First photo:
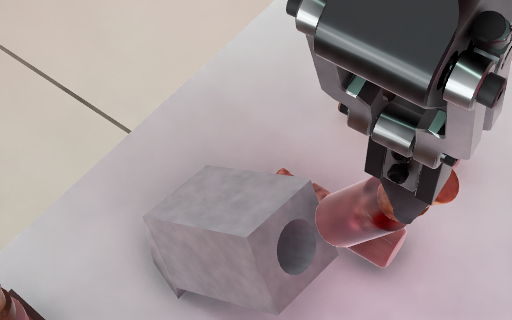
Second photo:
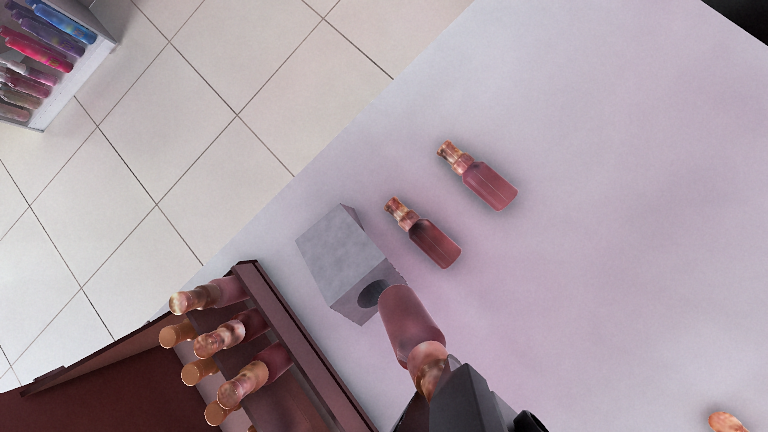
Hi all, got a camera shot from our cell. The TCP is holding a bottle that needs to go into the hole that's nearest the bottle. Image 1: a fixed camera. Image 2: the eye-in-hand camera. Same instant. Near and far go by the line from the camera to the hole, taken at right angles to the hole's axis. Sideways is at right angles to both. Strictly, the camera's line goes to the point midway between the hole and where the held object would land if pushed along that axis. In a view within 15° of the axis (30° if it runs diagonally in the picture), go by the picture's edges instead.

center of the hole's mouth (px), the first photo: [296, 246]
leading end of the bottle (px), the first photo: [337, 221]
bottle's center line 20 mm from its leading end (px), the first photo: [368, 208]
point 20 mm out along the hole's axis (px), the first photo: [339, 255]
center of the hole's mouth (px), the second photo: [374, 294]
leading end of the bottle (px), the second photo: [396, 300]
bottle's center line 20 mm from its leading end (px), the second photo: [410, 328]
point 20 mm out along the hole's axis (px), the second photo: [395, 323]
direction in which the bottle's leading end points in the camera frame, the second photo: [-0.24, -0.24, 0.94]
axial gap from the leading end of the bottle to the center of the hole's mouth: 16.0 mm
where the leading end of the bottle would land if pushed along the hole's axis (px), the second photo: [378, 278]
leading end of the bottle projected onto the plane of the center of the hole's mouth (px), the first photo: [302, 215]

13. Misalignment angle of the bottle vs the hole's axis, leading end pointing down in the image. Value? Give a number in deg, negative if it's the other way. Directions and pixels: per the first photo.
15.8

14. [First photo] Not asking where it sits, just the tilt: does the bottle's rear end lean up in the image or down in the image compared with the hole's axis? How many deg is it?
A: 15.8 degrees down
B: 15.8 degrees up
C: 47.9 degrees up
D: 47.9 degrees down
B

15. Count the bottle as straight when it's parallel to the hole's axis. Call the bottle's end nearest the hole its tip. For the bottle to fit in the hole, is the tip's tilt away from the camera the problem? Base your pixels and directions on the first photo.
Yes
